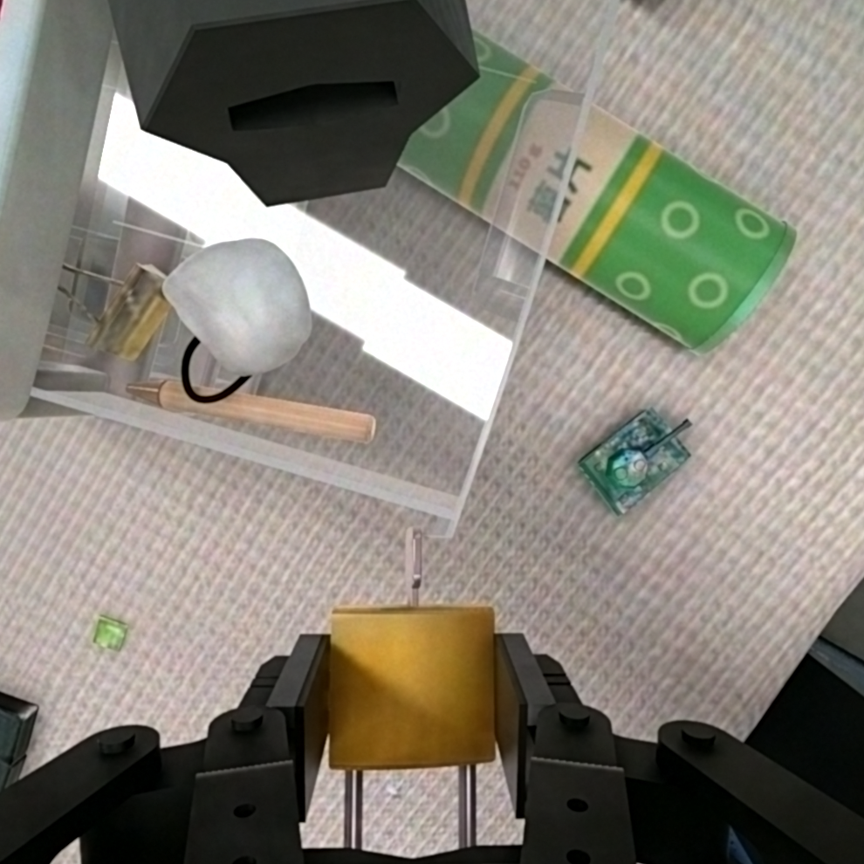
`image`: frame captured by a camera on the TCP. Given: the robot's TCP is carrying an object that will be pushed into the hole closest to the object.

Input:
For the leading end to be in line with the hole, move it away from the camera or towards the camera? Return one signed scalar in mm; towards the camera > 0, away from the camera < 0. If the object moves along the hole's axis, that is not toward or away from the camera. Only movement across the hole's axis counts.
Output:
-11
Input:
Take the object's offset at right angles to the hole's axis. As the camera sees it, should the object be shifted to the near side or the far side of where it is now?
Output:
the far side
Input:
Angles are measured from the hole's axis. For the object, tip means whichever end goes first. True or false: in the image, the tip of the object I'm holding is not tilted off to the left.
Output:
True
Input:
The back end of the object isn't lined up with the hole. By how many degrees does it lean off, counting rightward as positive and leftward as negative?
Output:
-12.8°
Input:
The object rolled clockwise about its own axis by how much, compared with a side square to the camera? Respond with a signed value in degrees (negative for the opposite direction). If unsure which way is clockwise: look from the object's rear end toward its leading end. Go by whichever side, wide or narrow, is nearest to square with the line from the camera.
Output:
+7.0
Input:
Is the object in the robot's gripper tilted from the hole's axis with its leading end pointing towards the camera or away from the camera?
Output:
away
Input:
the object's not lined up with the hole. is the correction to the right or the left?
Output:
to the left
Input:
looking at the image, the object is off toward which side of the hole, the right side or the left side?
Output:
the right side
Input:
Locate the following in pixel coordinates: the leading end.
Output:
[413, 527]
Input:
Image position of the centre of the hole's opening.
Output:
[315, 105]
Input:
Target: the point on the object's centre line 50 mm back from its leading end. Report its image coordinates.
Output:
[411, 750]
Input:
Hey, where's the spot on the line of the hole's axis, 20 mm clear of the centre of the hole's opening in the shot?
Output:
[334, 191]
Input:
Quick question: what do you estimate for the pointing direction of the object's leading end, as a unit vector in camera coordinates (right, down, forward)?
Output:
[0.00, -0.99, 0.13]
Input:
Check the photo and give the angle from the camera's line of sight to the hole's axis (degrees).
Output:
65.1°
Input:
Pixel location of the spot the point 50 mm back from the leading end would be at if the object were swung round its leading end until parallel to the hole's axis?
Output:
[456, 726]
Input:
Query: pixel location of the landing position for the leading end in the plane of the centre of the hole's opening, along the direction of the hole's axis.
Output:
[315, 80]
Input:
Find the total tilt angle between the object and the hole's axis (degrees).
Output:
17.8°
